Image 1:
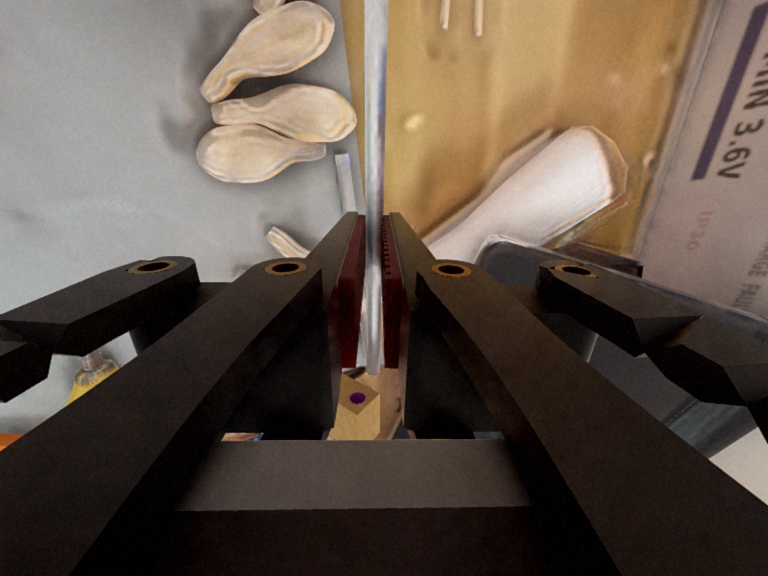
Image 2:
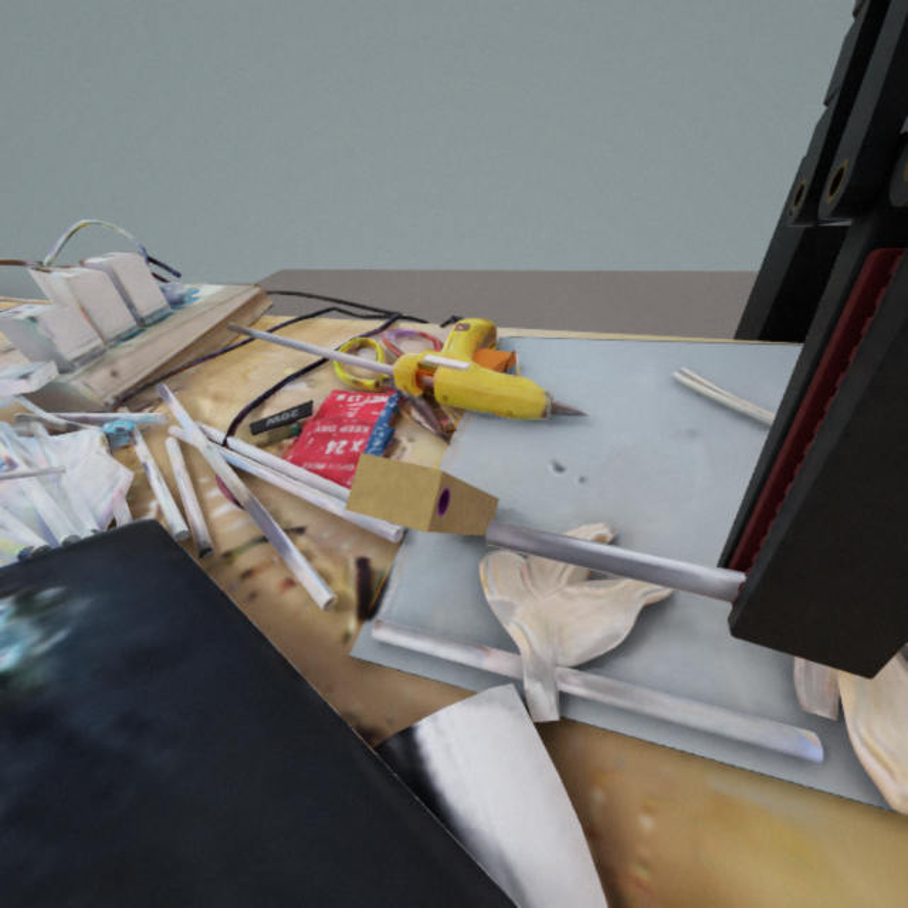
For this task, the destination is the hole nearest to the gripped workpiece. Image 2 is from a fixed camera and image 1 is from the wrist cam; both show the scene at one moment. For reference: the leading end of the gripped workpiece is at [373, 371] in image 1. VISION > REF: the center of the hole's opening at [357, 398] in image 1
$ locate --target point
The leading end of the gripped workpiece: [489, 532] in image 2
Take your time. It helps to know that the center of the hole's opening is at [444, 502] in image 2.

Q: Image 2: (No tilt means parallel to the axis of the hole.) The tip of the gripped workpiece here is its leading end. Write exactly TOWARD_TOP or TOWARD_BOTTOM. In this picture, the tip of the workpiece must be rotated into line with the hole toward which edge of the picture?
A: TOWARD_TOP
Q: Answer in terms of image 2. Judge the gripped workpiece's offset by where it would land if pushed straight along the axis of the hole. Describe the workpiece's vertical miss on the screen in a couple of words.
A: Too far down
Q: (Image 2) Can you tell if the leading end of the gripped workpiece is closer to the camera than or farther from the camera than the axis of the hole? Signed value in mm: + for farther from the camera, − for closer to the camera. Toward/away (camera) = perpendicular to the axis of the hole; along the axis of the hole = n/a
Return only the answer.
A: -6.4
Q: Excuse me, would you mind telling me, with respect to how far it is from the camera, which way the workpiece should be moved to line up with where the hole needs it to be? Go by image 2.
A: Farther from the camera
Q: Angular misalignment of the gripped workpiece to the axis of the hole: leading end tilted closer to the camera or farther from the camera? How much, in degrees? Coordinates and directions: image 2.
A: farther, 2.7 deg
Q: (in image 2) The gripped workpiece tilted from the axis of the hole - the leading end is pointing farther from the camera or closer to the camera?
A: farther
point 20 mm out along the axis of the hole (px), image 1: [356, 367]
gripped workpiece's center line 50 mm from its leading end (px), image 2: [697, 578]
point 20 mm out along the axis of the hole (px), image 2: [506, 517]
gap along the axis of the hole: 17.6 mm
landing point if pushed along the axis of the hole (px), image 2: [432, 517]
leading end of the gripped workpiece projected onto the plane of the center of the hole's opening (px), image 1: [373, 397]
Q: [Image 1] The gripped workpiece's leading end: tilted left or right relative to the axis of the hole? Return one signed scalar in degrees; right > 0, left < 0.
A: -0.6
